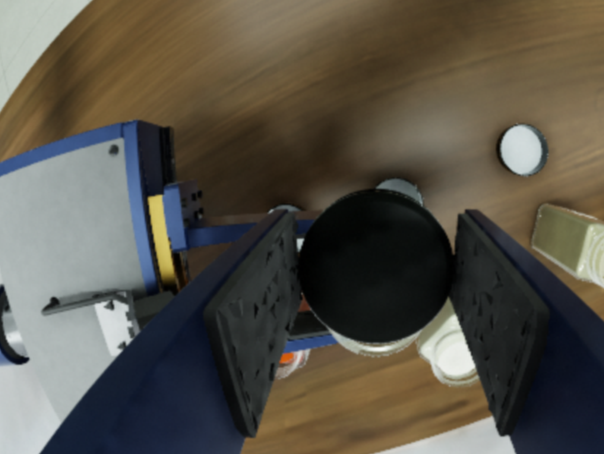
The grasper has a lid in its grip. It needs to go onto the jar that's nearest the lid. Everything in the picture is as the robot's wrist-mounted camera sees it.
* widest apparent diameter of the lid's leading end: 144 px
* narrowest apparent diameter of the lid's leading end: 140 px
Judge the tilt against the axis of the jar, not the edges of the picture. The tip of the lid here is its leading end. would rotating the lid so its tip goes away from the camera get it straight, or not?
no
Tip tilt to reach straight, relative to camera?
5.2° toward the camera.
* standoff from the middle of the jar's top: 16.0 mm
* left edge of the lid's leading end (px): (304, 258)
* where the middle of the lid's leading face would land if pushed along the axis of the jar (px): (377, 248)
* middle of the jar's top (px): (375, 314)
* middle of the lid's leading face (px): (376, 262)
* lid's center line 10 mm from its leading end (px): (376, 270)
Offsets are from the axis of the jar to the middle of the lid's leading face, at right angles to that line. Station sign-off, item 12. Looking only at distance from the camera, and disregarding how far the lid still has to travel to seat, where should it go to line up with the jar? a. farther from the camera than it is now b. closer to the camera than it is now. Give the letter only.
a
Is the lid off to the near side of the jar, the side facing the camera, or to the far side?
near
